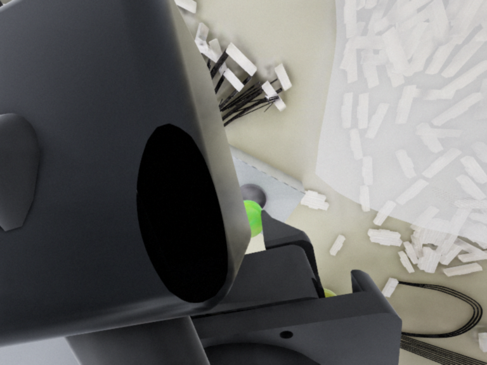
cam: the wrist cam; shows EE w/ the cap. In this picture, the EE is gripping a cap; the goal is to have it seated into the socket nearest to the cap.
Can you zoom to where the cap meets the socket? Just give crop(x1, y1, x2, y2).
crop(210, 150, 310, 250)
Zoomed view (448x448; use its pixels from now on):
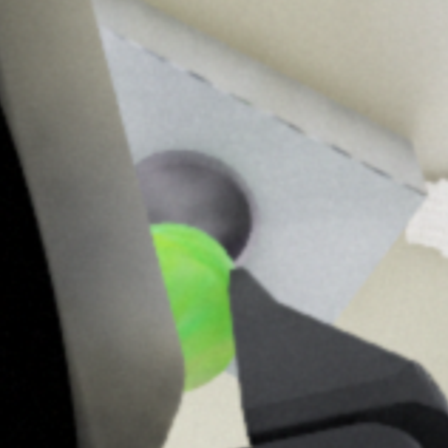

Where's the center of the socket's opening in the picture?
(184, 219)

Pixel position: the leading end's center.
(169, 286)

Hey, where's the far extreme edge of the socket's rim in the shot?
(167, 272)

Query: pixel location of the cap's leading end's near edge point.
(189, 224)

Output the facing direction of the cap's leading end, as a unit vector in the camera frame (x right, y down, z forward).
[0.07, -0.24, 0.97]

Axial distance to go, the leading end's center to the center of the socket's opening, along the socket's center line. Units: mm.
17.0 mm

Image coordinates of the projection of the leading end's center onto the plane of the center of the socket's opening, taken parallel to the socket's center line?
(182, 247)

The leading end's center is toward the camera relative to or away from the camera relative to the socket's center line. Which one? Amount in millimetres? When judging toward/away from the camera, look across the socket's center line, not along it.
7.6 mm away

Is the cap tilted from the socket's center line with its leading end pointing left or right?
left

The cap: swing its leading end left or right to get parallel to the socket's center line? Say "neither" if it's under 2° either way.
right

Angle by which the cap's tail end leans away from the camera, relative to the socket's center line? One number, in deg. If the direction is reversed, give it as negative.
-10

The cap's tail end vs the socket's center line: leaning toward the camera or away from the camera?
toward
